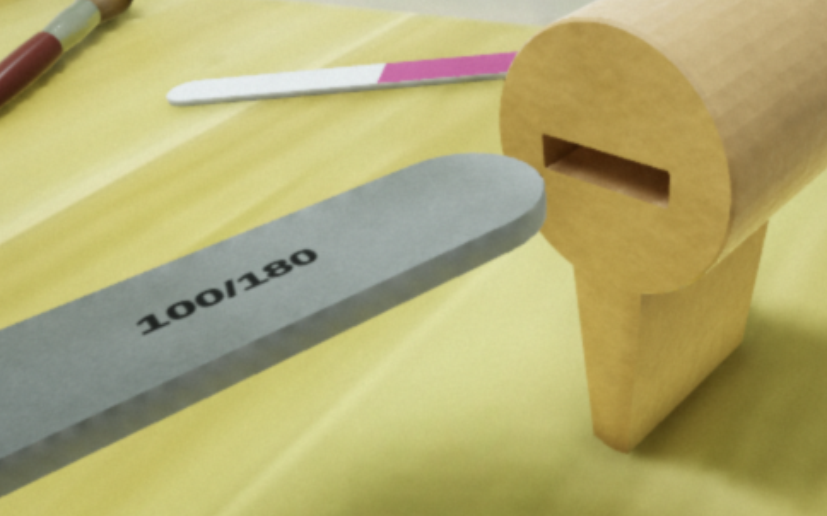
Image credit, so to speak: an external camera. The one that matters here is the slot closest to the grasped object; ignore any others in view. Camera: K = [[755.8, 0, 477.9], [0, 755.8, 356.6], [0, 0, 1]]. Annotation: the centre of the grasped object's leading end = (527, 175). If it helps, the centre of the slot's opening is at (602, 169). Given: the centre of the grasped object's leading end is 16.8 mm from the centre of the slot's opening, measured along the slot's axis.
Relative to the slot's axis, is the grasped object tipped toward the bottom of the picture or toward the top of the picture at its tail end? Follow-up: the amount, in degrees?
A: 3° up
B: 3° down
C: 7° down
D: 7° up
D
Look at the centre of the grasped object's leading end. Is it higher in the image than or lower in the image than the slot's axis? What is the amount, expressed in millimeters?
Higher, 4.5 mm
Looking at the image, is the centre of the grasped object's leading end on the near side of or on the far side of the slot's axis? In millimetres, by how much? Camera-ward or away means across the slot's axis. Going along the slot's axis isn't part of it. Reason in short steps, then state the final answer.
Leading end at (527, 175), slot at (602, 169)
Gap along the axis ≈ 16.8 mm
Pushed straight in, it lands at (615, 119)
Its miss has a component of 36.9 px to the near side
Scale that way ≈ 5.58 px/mm
Offset = 36.9 / 5.58 = 6.6 mm
=> Near side, 6.6 mm
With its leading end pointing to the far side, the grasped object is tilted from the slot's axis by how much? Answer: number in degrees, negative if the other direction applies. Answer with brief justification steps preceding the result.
If it were straight, the grasped object would be seen about 51° from end-on
It's seen about 58° from end-on
Its tail end leans 58 - 51 = 7° to the far side, so its leading end points to the near side
=> -7
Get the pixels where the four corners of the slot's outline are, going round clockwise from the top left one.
(541, 133), (670, 171), (668, 209), (544, 167)
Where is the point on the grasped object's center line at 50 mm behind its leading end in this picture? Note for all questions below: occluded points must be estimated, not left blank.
(96, 364)
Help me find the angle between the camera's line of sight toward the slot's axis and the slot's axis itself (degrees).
46°
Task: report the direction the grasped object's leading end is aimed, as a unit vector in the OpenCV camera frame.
[0.81, -0.44, 0.39]
